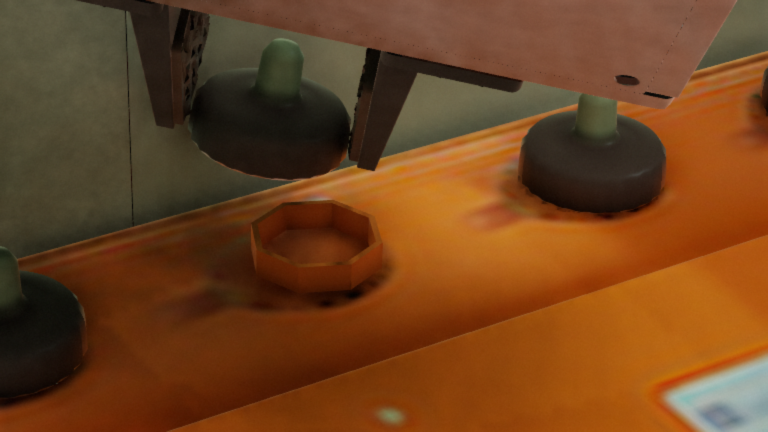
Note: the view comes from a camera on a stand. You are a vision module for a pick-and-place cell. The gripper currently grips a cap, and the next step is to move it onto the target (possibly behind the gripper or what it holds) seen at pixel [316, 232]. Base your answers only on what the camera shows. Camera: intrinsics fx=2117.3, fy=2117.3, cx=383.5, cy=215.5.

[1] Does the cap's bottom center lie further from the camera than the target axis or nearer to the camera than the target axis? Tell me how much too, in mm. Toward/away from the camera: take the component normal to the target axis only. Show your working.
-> Bottom at [266, 142], target at [316, 232]
Gap along the axis ≈ 19.0 mm
Pushed straight on, it lands at [266, 215]
Its miss has a component of 16.9 px further from the camera
Scale that way ≈ 2.27 px/mm
Offset = 16.9 / 2.27 = 7.4 mm
Answer: further, 7.4 mm
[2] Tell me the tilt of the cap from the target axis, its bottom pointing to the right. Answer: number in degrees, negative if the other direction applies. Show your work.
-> Bottom at [266, 142]
20 mm back along its center line: [281, 62]
If it were straight, that would be at [267, 62]
The difference has a component of 14.8 px to the right
At about 4.58 px/mm, that's 14.8 / 4.58 = 3.2 mm
Its tail end leans asin(3.2 / 20) = 9° that way, so its bottom points to the left
Answer: -9
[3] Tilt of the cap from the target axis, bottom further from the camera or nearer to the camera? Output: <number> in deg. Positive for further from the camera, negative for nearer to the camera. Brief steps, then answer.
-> Bottom at [266, 142]
20 mm back along its center line: [281, 62]
If it were straight, that would be at [267, 62]
The difference has a component of 0.8 px further from the camera
At about 2.05 px/mm, that's 0.8 / 2.05 = 0.4 mm
Its tail end leans asin(0.4 / 20) = 1° that way, so its bottom points nearer to the camera
Answer: -1
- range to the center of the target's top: 47.7 cm
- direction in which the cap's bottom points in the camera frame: [-0.19, 0.86, 0.48]
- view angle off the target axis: 59°
